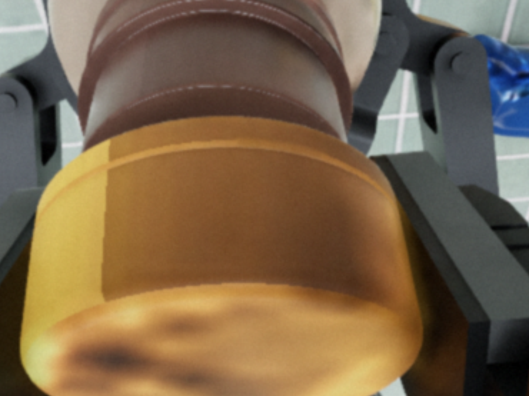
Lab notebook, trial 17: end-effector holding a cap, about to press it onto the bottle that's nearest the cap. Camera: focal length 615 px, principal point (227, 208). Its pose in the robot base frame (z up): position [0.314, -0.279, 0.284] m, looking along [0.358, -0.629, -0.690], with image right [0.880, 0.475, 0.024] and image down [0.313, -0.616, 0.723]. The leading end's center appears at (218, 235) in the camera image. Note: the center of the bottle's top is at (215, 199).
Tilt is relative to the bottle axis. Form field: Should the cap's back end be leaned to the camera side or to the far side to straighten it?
The back end should be leaned 9° to the camera side.
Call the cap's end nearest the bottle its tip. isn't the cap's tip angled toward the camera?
yes
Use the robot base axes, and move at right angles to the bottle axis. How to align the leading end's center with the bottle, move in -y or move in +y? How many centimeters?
-y, 0.2 cm
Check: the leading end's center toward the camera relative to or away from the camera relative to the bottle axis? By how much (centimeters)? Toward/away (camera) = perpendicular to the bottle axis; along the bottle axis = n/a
toward, 0.2 cm
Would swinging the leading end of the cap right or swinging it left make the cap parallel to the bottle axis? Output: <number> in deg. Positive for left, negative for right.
-1
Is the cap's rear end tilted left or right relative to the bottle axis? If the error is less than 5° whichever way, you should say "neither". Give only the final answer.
neither
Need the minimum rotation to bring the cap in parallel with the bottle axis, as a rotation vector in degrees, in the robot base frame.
[-8, -6, 0]
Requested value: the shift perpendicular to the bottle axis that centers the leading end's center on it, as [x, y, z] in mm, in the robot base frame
[0.9, -2.1, 0.0]
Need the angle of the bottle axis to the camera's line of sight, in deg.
45°
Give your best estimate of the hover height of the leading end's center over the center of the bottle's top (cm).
0.8 cm
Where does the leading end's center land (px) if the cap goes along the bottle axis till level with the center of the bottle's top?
(217, 186)
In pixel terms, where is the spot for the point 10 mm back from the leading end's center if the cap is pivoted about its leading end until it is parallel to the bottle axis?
(219, 308)
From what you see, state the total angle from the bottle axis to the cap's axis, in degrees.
9°
